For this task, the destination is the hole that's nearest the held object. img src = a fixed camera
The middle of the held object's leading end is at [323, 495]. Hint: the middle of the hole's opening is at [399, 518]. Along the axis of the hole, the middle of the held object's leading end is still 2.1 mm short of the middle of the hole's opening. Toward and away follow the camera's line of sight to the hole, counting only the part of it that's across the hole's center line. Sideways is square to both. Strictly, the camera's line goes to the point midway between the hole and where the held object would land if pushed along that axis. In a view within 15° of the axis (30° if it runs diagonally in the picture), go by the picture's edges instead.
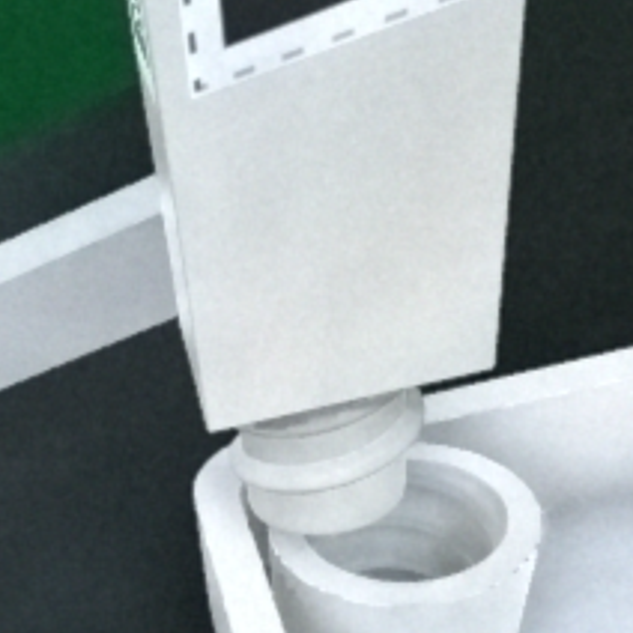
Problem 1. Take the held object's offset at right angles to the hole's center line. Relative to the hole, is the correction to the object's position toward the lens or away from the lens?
Toward the lens
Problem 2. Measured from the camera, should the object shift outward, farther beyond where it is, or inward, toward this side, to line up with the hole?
Inward
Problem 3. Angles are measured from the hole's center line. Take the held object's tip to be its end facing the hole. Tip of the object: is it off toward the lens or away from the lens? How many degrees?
Toward the lens, 5°
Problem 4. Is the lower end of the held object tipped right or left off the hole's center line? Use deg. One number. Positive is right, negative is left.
2
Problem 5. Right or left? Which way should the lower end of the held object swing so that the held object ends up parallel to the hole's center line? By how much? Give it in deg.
Left, 2 deg
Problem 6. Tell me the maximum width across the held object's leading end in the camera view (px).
156 px
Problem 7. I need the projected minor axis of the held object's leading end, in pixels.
84 px
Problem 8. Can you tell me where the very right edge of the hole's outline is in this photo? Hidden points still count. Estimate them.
[507, 516]
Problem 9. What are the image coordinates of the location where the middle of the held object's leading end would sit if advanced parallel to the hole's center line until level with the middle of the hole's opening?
[323, 505]
